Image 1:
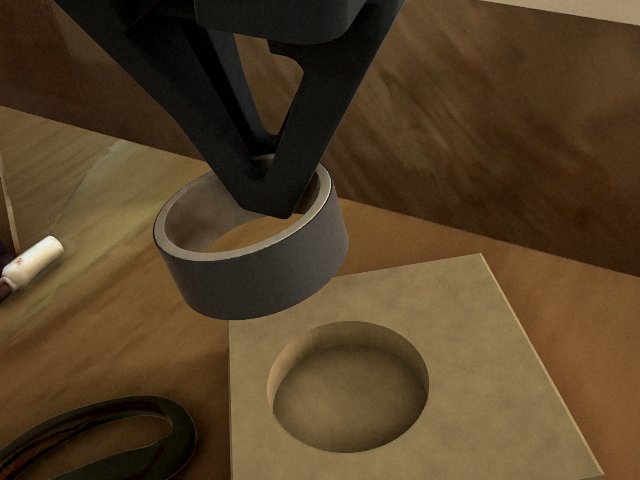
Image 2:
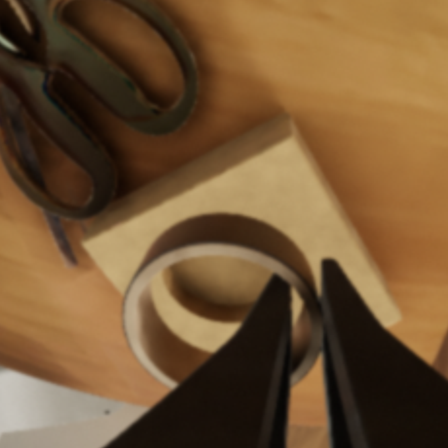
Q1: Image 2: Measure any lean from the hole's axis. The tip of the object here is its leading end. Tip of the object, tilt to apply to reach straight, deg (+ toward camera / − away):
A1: 8°
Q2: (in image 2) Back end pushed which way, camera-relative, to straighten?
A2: Away from the camera.
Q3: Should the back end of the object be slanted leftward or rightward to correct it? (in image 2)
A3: It should be slanted rightward.
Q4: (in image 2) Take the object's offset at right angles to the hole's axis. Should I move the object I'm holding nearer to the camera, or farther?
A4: I should move it farther.
